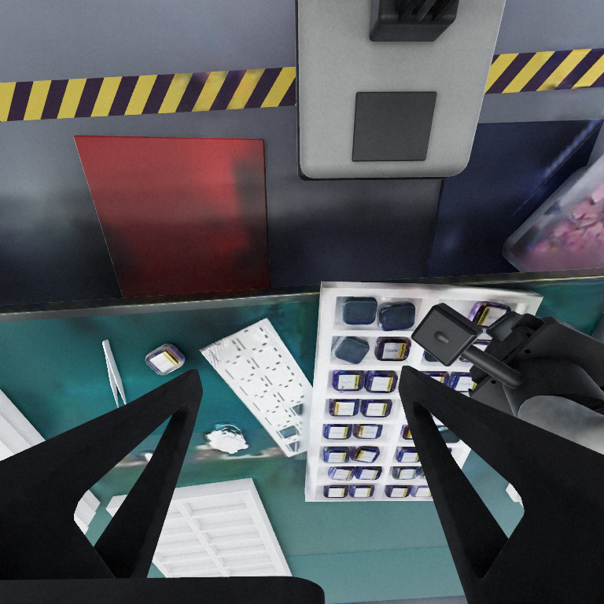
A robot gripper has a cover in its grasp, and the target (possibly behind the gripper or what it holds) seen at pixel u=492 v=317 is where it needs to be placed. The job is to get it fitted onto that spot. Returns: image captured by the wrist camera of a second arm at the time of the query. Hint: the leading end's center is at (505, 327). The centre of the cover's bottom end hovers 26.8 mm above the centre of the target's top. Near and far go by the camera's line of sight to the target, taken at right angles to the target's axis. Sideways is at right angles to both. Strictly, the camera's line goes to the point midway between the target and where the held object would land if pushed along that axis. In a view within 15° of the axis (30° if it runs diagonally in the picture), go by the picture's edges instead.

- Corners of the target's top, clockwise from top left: (486, 306), (507, 309), (497, 327), (477, 324)
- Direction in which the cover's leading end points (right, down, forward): [-0.14, -0.57, 0.81]
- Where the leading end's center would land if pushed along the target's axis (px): (490, 316)
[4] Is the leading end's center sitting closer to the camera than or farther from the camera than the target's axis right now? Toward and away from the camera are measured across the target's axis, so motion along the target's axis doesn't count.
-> Closer
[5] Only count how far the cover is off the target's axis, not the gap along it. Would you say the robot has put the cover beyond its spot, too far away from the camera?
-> No
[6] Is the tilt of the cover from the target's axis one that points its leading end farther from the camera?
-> No
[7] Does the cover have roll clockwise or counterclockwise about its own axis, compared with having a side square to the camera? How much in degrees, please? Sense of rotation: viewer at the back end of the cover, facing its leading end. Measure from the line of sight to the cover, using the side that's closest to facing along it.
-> 1° counterclockwise
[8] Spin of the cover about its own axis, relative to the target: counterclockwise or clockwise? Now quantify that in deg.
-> 24° clockwise
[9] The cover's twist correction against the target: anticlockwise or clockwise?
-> The twist correction is anticlockwise.
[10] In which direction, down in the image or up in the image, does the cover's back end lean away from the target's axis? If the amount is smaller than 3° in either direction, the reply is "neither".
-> Down
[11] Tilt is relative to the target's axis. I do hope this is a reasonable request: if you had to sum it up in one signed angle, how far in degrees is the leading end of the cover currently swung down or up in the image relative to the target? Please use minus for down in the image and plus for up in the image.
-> +5°
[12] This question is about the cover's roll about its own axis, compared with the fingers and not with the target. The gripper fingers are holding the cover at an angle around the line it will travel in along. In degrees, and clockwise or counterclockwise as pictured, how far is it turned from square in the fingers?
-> 16 degrees, clockwise
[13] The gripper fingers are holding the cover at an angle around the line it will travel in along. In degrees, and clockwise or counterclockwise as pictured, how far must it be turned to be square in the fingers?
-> 16 degrees, counterclockwise
